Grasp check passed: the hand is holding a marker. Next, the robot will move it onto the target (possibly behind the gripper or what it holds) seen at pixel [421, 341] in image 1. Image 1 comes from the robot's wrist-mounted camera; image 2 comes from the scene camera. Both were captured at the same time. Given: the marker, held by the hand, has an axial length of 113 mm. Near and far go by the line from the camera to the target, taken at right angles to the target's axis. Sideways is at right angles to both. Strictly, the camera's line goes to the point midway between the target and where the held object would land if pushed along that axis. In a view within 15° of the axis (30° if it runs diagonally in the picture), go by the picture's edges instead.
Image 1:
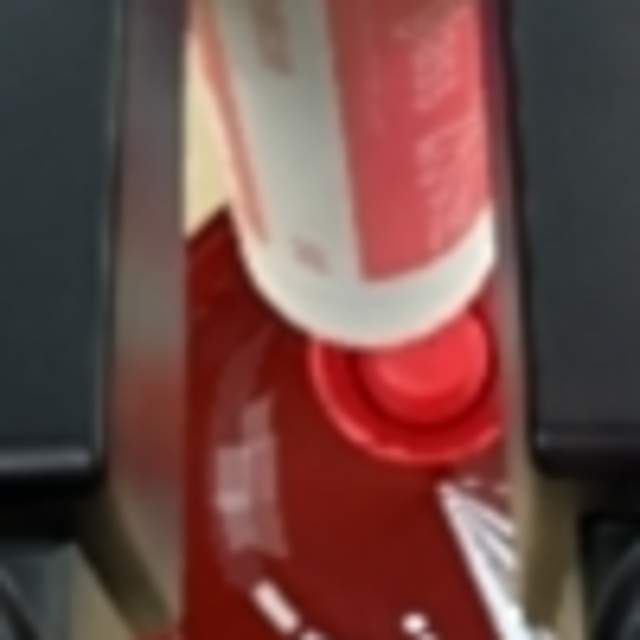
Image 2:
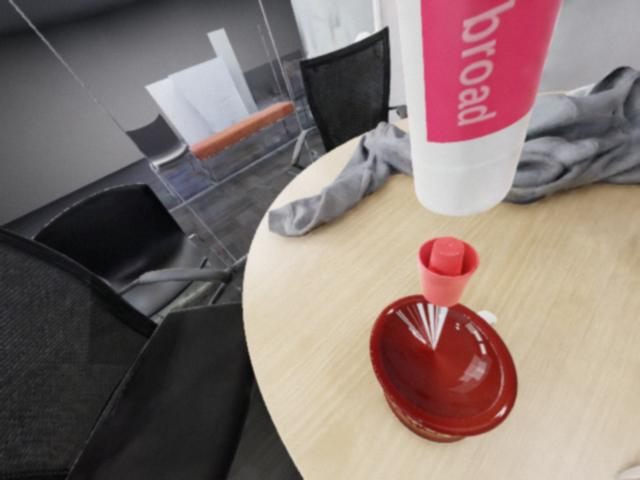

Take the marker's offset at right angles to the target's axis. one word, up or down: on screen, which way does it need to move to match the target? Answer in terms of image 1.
down
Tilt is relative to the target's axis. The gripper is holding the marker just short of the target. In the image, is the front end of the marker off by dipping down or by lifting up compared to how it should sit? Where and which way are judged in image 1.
down
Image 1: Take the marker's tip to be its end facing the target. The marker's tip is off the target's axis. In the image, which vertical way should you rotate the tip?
Up
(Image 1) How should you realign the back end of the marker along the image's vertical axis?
Tilt it down
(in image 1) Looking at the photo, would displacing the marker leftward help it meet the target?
No
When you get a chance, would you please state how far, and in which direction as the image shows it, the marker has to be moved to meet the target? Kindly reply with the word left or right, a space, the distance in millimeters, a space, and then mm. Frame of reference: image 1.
right 3 mm
